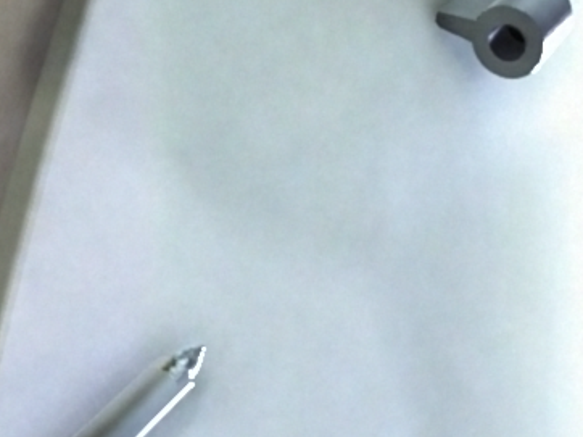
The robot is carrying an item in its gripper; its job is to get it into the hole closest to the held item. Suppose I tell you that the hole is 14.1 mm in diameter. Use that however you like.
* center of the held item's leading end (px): [202, 346]
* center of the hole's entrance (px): [507, 43]
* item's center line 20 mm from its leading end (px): [148, 399]
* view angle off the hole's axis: 26.3 degrees
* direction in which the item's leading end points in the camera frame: [0.51, -0.44, 0.74]
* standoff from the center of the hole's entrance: 181.5 mm
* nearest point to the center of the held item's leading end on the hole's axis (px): [218, 330]
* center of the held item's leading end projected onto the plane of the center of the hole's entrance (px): [494, 56]
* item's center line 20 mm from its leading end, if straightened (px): [144, 402]

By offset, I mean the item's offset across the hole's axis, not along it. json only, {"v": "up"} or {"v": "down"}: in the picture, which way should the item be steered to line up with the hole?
{"v": "up"}

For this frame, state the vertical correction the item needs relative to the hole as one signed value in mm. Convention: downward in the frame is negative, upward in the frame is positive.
+6.4 mm

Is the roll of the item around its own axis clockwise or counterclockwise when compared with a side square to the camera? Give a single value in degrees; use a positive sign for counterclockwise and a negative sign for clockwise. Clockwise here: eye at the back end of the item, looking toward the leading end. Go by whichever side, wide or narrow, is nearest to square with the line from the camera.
28.8

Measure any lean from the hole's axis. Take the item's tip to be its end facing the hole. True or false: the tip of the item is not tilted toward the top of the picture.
True
